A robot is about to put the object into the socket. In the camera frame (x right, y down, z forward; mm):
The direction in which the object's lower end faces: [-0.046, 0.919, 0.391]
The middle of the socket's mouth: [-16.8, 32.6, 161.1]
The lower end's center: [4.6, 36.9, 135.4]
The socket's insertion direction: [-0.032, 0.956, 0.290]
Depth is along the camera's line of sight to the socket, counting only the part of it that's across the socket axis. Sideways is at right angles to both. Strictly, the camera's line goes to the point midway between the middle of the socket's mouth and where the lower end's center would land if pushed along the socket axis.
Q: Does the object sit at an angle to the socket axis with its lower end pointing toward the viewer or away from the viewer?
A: away

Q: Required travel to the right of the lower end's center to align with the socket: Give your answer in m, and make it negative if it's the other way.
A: -0.0205

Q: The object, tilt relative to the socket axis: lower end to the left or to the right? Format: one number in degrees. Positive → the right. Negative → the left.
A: -0.7

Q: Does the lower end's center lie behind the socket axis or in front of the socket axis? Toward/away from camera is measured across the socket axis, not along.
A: in front
